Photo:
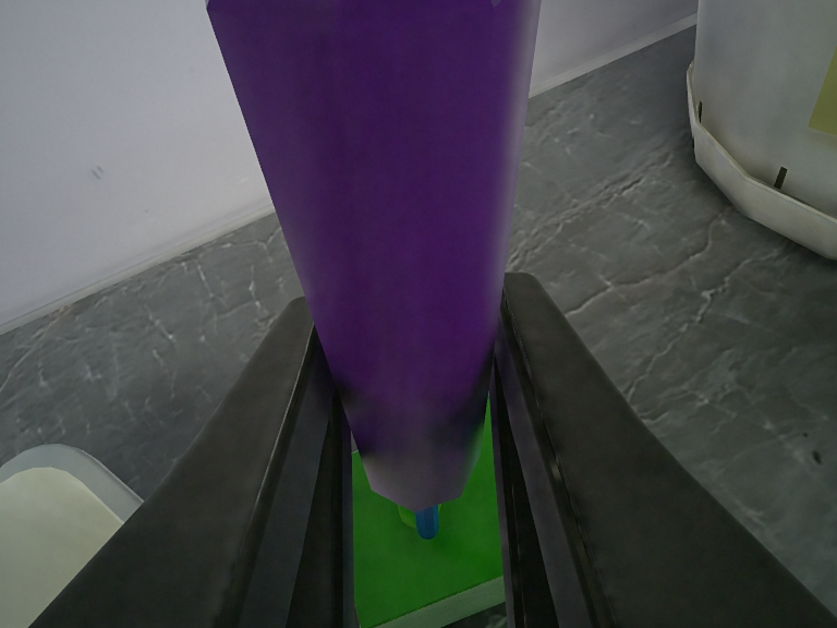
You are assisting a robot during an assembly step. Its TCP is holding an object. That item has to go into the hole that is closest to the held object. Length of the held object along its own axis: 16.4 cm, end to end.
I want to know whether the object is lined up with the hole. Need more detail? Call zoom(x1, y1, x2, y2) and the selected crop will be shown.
zoom(330, 458, 500, 628)
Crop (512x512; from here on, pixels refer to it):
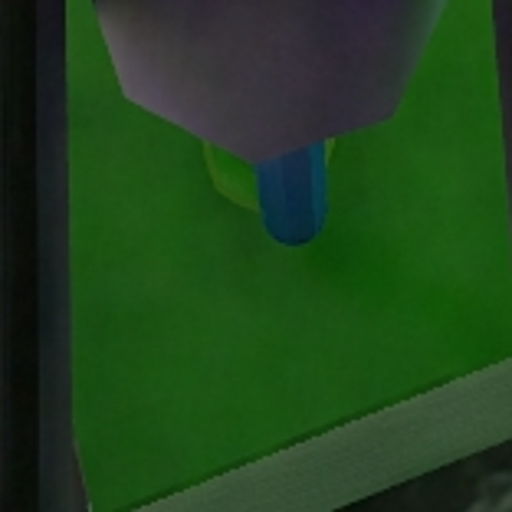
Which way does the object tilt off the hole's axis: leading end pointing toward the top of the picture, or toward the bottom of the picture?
down
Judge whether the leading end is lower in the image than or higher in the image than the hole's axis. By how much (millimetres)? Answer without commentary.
lower, 7 mm
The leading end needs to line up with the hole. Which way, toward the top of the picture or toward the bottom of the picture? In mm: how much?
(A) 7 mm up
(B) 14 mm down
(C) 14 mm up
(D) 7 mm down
A
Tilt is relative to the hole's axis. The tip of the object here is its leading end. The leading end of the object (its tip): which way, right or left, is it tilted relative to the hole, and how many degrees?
Left, 14°
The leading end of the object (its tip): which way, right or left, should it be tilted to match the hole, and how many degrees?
Right, 14°
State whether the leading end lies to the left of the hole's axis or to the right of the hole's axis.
right
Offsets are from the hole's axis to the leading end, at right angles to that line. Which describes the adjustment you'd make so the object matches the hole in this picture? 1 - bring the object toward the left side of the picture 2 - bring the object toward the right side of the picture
1
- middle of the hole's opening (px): (267, 139)
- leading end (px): (294, 219)
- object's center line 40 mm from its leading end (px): (275, 33)
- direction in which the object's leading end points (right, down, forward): [0.04, 0.60, 0.80]
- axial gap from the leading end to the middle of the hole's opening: 2 mm
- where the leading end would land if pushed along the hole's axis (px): (300, 224)
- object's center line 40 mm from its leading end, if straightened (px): (113, 78)
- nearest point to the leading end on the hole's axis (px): (262, 134)
